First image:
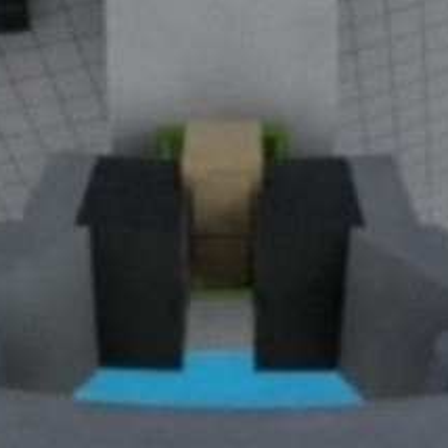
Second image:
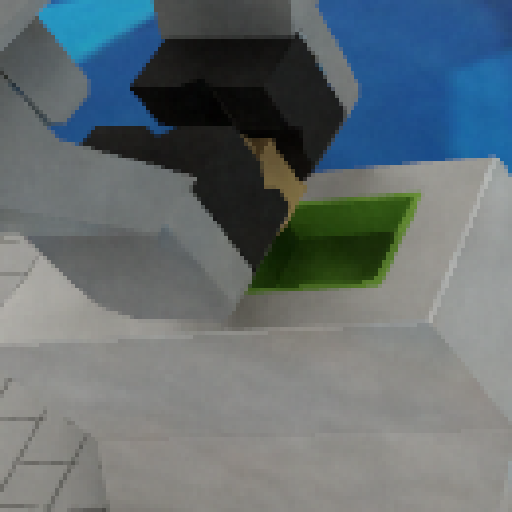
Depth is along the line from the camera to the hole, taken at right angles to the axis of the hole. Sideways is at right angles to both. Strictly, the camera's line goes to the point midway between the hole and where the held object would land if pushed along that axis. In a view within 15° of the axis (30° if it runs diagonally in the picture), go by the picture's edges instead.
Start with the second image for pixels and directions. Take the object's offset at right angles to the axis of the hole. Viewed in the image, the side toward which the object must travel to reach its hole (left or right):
Right

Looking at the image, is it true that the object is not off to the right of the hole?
Yes

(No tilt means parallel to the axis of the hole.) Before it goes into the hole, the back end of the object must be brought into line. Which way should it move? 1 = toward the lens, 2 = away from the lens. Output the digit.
2

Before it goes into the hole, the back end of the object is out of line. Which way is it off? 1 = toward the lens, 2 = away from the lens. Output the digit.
1

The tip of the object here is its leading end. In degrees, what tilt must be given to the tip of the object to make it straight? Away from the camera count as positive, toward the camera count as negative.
-4.1°

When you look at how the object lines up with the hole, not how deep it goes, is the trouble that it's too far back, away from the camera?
Yes

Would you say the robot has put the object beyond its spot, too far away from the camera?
Yes

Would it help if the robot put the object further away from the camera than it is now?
No
